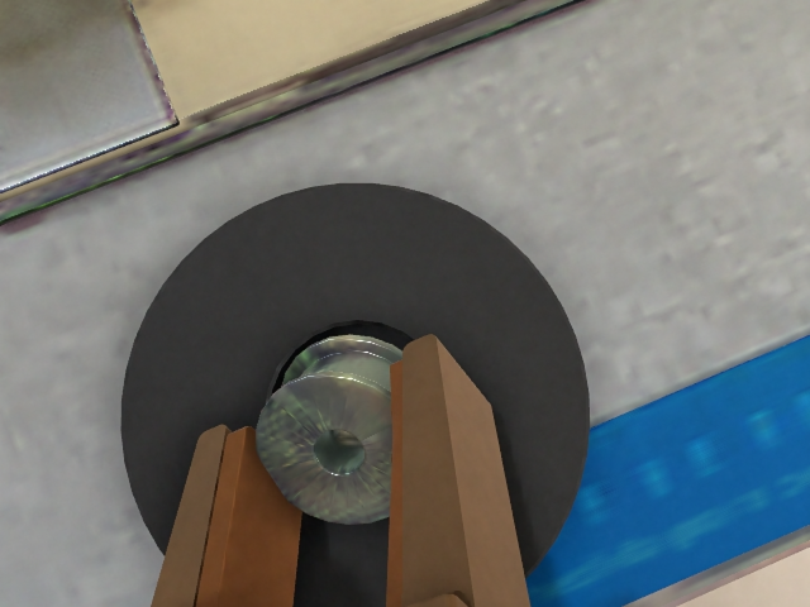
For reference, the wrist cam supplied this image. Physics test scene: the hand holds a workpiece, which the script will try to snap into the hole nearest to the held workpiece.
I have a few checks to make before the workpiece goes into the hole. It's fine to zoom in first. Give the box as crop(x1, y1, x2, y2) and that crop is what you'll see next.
crop(160, 210, 550, 600)
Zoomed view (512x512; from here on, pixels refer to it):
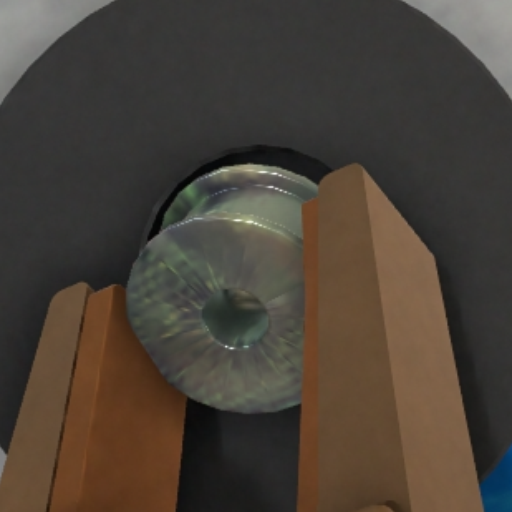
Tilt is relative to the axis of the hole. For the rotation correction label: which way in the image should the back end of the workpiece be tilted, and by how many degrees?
Right, 12.6°
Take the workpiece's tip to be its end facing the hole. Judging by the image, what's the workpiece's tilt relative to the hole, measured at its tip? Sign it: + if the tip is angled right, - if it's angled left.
12.6°
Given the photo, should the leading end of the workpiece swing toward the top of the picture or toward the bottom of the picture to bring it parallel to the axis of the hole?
Down
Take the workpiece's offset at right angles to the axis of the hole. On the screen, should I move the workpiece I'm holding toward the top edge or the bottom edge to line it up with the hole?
bottom
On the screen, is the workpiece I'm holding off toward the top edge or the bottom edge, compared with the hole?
top
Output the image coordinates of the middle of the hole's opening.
[260, 266]
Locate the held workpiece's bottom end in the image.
[261, 259]
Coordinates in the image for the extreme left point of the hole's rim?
[137, 266]
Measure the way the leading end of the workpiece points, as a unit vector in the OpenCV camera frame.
[0.18, -0.40, 0.90]
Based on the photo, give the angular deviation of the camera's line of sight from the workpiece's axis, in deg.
32.6
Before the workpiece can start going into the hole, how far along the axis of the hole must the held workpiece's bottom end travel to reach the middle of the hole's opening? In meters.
Hard to tell when looking along the axis: probably 0.0030 to 0.0170 m. A side view would settle it.
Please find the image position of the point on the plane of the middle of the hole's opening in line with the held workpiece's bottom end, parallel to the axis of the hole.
[261, 259]
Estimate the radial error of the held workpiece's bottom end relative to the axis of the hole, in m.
0.0007
